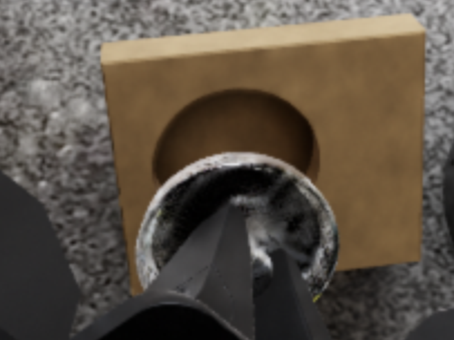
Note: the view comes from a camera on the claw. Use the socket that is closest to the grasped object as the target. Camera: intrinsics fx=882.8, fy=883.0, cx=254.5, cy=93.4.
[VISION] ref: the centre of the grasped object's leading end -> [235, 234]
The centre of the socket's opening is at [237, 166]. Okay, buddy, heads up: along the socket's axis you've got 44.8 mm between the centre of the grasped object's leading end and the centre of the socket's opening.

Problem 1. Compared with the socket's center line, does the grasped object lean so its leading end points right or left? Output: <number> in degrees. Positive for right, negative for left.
0
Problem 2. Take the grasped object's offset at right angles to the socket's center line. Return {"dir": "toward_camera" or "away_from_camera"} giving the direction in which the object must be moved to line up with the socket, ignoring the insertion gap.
{"dir": "away_from_camera"}
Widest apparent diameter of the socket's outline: 169 px
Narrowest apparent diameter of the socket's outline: 149 px
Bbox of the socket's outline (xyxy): [152, 88, 319, 239]
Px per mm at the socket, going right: 3.6
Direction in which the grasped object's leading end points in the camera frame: [-0.13, -0.39, 0.91]
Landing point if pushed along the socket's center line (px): [217, 147]
